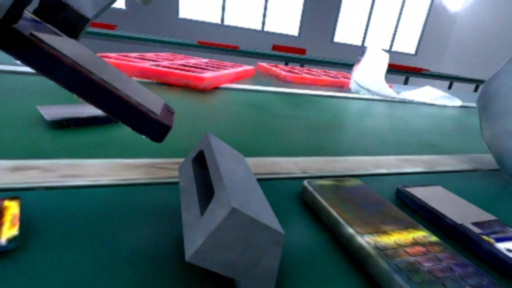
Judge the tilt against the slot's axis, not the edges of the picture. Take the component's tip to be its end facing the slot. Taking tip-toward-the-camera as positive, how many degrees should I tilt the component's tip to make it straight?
-7 degrees
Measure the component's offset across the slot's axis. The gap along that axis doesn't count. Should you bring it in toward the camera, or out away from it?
In toward the camera
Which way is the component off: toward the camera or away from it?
Away from the camera, 4.1 mm.
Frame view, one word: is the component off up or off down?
up
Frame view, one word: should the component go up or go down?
down
